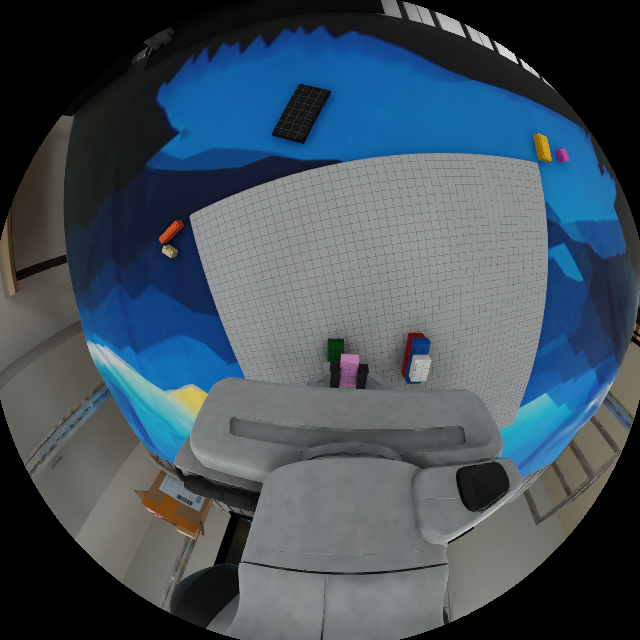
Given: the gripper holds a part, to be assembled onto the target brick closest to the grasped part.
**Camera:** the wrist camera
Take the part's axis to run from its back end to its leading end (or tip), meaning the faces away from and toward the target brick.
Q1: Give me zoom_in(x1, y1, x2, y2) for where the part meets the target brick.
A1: zoom_in(320, 300, 420, 400)
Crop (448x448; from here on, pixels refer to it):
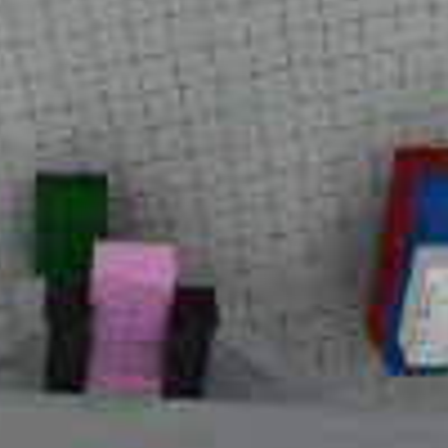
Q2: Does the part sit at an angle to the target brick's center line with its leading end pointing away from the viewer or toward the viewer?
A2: Toward
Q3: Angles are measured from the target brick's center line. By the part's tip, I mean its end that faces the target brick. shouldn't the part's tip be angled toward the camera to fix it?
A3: no
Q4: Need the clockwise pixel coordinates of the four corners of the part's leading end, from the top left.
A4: (95, 240), (174, 246), (155, 357), (82, 353)
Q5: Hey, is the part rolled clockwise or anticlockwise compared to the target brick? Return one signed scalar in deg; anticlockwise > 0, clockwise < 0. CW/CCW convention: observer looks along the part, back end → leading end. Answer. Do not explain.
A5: -3
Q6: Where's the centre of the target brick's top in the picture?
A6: (68, 262)
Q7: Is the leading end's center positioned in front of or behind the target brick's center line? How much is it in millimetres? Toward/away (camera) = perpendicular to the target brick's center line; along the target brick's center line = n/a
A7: Behind, 1 mm
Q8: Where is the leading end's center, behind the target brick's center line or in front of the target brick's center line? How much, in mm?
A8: Behind, 1 mm
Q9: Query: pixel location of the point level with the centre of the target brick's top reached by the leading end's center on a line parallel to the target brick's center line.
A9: (126, 268)
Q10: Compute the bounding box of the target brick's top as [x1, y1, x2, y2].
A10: [36, 201, 103, 319]
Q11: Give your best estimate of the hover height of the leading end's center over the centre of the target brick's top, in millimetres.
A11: 13 mm
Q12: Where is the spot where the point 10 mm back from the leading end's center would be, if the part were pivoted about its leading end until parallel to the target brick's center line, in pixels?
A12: (127, 330)
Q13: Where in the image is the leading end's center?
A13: (126, 302)
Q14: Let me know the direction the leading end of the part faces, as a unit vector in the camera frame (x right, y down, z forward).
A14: [0.10, -0.51, 0.85]
